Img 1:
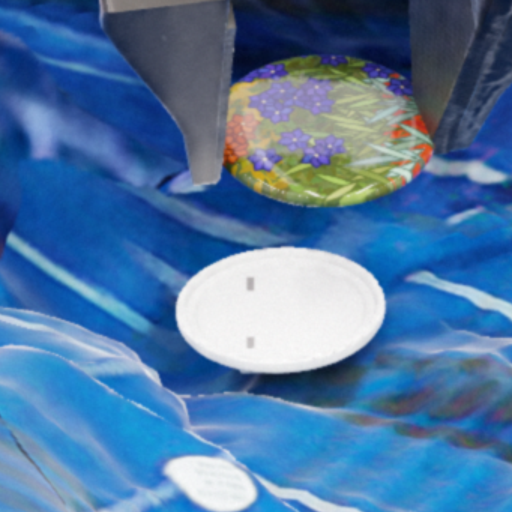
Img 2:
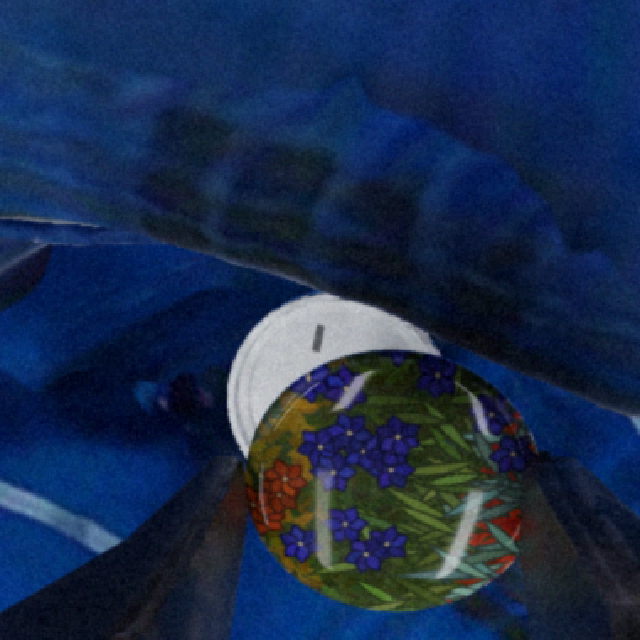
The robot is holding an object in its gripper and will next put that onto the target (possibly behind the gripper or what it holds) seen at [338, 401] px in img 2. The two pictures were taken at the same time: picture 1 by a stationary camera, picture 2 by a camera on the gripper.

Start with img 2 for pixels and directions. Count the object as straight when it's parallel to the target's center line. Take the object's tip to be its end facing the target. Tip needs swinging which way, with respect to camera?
Away from the camera.
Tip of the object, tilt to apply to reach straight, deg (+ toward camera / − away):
-10°
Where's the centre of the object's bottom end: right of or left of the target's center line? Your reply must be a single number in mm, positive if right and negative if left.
10.4
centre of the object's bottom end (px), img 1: [324, 134]
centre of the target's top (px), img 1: [280, 302]
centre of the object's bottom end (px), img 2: [392, 481]
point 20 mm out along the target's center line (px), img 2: [330, 439]
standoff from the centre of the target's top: 37.0 mm
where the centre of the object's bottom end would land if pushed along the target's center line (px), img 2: [394, 403]
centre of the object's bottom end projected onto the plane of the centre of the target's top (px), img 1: [331, 294]
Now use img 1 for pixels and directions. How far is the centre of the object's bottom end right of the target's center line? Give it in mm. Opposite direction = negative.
10.3
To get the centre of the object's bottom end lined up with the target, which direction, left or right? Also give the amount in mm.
left, 10.3 mm
